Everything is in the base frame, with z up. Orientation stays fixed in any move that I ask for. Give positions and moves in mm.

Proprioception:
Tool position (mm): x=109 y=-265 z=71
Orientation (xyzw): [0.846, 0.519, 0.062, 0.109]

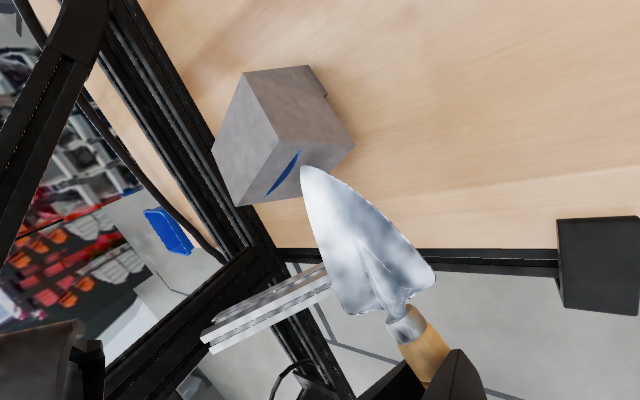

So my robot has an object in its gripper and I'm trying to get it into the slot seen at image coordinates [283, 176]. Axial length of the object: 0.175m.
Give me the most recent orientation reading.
[0.846, 0.519, 0.062, 0.109]

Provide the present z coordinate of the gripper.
71
